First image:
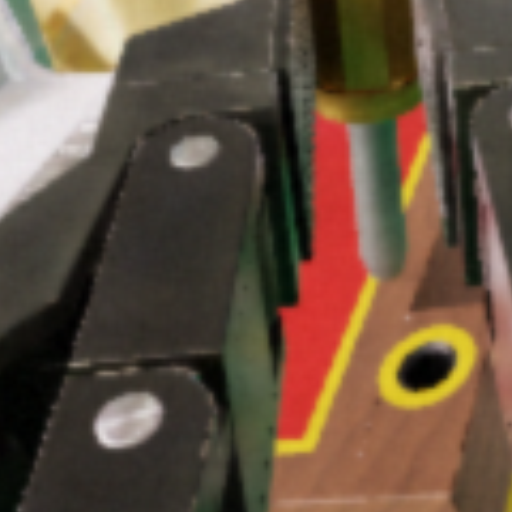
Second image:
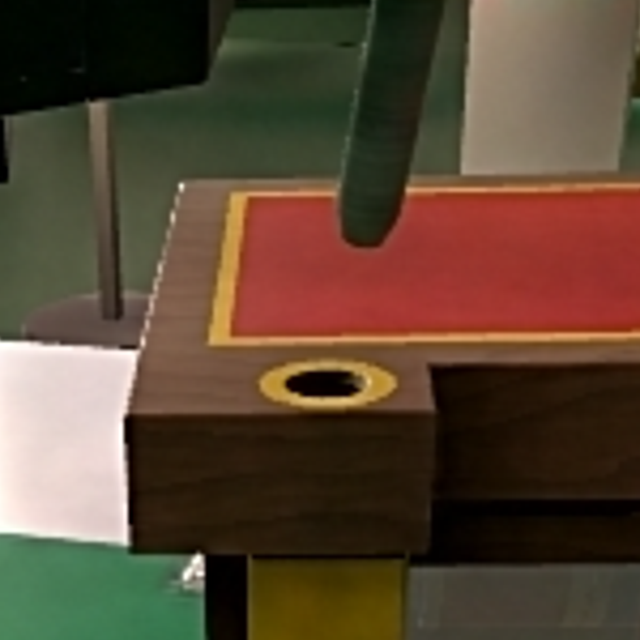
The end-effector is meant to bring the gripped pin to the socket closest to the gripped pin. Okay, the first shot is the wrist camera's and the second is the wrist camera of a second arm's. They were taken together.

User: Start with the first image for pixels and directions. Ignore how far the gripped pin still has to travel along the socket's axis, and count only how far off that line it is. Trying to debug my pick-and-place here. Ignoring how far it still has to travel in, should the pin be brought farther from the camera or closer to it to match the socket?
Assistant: Closer
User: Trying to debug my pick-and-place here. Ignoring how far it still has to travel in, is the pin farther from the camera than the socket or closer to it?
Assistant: Farther
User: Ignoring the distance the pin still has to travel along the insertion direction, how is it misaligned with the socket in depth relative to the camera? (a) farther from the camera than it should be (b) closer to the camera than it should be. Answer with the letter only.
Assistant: a
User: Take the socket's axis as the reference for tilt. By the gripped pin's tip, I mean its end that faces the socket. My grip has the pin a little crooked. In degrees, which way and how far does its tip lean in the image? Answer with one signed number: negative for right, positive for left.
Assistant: 16°
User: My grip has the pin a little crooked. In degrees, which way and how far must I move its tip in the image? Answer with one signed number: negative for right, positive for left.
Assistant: -16°
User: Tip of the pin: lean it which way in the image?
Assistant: Right
